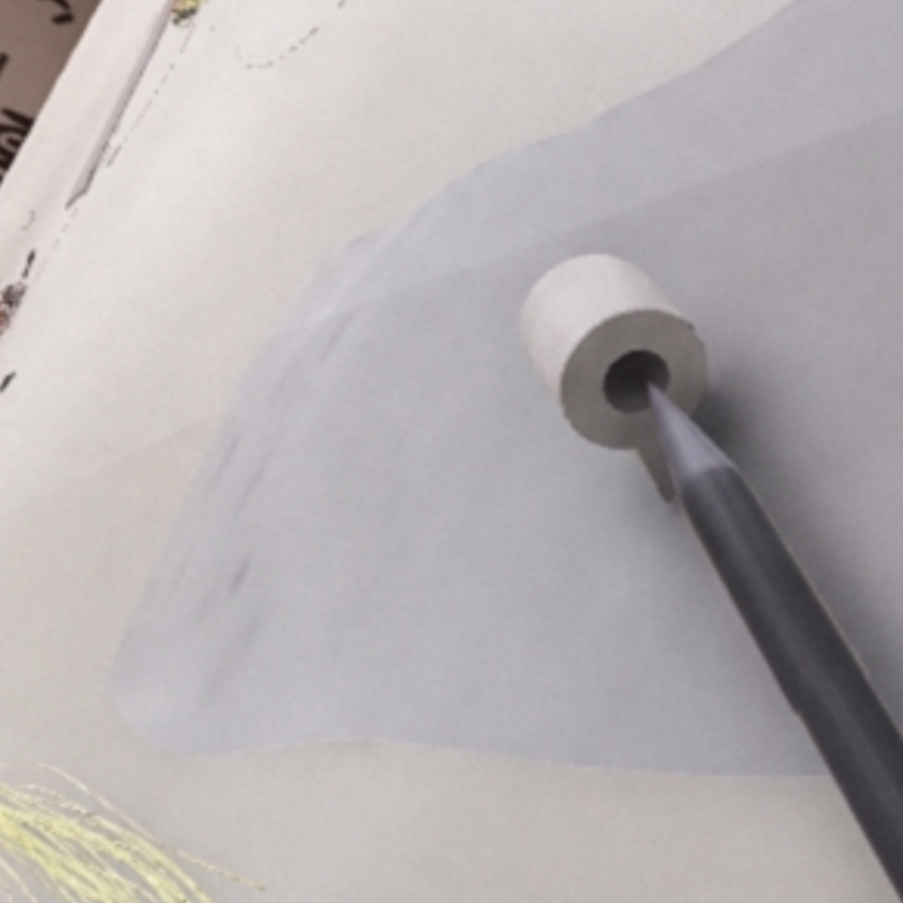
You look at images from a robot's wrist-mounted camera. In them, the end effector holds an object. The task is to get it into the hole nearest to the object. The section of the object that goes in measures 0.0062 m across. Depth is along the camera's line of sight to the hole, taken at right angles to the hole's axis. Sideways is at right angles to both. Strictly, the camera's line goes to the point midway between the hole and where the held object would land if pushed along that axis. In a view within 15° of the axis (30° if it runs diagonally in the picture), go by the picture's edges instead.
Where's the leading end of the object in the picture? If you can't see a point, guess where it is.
(648, 384)

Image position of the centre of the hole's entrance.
(636, 381)

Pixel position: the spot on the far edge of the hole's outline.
(654, 405)

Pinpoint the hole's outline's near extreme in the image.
(617, 357)

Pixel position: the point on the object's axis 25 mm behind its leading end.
(711, 491)

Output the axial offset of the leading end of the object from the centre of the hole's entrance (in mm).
0.9 mm

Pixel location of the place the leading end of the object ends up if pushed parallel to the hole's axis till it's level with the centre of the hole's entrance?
(646, 381)

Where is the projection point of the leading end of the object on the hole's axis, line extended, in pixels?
(638, 384)

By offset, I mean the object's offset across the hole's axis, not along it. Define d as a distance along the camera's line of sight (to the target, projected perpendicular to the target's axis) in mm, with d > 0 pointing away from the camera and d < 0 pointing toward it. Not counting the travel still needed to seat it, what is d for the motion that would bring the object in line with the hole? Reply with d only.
-1.0

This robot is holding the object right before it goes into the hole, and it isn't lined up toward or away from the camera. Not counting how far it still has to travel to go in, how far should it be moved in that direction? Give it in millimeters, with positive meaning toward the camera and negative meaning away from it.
+1.0 mm

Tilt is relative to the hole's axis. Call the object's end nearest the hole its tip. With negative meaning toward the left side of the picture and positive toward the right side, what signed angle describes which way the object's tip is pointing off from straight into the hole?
+5.0°
